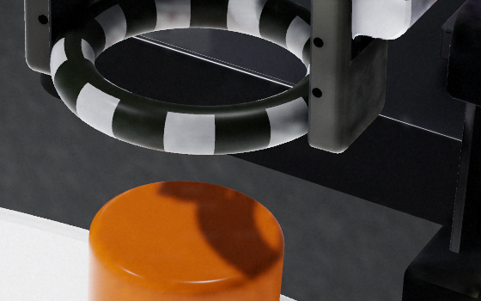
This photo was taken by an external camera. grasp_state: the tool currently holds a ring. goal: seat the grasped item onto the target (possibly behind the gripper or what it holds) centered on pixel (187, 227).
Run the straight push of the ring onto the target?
Yes. It's lined up and straight, so guide it straight on.
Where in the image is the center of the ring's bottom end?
(200, 86)
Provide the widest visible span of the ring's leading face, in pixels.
287 px
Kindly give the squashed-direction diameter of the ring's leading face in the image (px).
141 px
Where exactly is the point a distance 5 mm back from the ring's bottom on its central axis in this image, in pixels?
(200, 64)
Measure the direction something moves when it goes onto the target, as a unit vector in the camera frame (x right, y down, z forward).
[-0.06, 0.85, 0.53]
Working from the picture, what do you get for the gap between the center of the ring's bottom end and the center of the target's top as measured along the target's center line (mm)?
33 mm
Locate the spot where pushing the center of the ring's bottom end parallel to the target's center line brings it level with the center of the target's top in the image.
(192, 222)
